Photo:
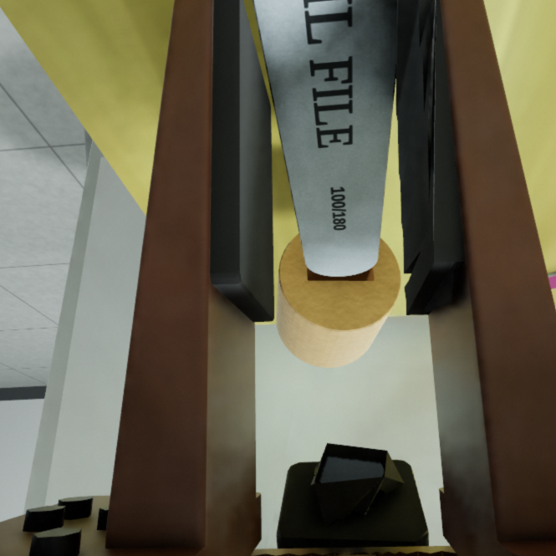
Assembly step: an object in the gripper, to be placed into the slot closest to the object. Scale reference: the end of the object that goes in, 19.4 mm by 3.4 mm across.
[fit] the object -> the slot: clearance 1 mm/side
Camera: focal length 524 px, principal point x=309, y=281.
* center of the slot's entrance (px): x=340, y=273
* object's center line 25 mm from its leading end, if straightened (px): x=356, y=225
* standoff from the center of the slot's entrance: 17 mm

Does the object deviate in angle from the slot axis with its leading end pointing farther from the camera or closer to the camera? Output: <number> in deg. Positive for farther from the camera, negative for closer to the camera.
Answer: 5

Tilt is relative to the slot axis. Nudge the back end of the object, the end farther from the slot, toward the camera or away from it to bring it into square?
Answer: Away from it

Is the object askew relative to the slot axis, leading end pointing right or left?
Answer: right
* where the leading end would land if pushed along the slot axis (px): x=334, y=295
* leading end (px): x=342, y=271
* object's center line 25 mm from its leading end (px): x=339, y=228

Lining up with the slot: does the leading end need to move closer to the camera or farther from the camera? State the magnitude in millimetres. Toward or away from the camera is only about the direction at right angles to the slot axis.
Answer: 8 mm farther

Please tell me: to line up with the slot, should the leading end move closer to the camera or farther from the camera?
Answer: farther
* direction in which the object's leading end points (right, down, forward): [0.08, 0.39, 0.92]
